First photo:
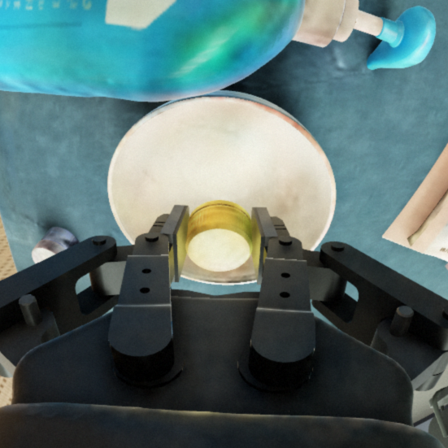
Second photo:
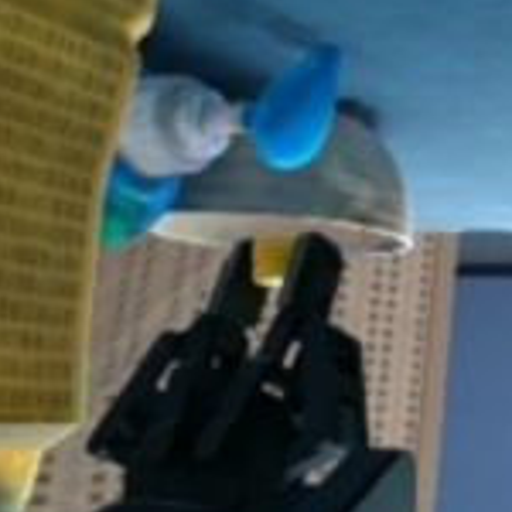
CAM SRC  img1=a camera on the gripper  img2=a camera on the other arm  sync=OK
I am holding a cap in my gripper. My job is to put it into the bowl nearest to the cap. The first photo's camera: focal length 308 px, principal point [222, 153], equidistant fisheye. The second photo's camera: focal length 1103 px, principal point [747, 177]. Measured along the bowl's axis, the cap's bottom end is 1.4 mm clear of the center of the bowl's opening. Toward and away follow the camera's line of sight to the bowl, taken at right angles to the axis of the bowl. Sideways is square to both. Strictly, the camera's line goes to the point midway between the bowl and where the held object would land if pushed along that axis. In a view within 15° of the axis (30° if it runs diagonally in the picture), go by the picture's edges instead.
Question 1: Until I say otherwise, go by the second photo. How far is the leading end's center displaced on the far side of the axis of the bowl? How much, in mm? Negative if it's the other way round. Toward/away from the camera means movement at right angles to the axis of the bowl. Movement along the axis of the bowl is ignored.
+4.6

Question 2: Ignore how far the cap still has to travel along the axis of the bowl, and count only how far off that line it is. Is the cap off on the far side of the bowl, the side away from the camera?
Yes

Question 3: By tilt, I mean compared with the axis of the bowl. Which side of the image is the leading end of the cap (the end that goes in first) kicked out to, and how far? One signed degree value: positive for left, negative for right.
3°

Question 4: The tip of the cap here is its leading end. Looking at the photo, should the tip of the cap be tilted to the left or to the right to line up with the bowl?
To the right.

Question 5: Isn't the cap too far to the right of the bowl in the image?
Yes

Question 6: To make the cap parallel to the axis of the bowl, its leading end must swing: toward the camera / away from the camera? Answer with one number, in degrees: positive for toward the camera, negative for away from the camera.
+3
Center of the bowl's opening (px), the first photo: [218, 211]
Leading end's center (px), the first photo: [219, 225]
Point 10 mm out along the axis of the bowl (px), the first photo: [216, 224]
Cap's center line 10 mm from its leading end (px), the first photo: [219, 238]
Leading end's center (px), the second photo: [291, 242]
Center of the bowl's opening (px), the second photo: [278, 236]
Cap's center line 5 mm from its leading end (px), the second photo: [291, 253]
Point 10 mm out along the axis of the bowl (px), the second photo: [275, 258]
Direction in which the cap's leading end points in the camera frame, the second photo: [-0.04, -0.97, 0.24]
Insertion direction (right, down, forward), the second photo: [0.03, -0.98, 0.22]
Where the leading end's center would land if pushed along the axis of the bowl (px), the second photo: [292, 239]
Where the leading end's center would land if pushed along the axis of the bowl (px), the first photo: [220, 223]
